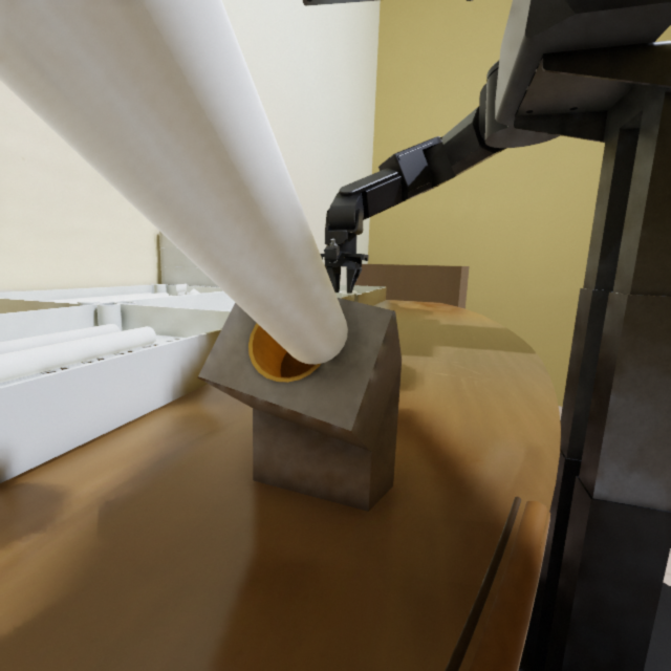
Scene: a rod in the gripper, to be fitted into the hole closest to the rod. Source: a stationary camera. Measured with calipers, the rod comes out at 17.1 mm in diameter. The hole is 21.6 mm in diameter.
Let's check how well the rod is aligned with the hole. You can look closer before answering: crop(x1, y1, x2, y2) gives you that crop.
crop(210, 170, 460, 420)
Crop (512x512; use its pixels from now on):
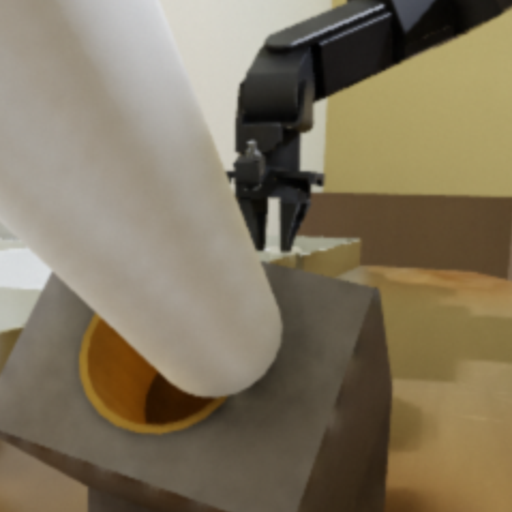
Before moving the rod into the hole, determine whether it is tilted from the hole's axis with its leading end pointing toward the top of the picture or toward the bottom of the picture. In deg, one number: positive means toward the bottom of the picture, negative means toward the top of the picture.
-5.7
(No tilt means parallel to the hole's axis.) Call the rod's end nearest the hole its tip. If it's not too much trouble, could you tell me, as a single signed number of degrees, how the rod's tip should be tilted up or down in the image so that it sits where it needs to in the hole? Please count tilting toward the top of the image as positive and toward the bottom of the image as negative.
-5.7°
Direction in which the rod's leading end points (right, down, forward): [0.16, 0.30, 0.94]
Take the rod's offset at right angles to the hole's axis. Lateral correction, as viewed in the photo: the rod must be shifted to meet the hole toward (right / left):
Left
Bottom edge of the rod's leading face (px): x=215, y=397
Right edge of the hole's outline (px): x=240, y=342
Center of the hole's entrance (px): x=162, y=348
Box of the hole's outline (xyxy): [86, 277, 240, 425]
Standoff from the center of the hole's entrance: 4.9 mm
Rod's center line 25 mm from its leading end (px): x=161, y=252
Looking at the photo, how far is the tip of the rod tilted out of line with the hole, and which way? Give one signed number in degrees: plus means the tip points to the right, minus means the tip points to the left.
-2.5°
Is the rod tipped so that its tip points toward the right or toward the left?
Its tip points toward the left.
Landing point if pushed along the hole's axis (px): x=224, y=346
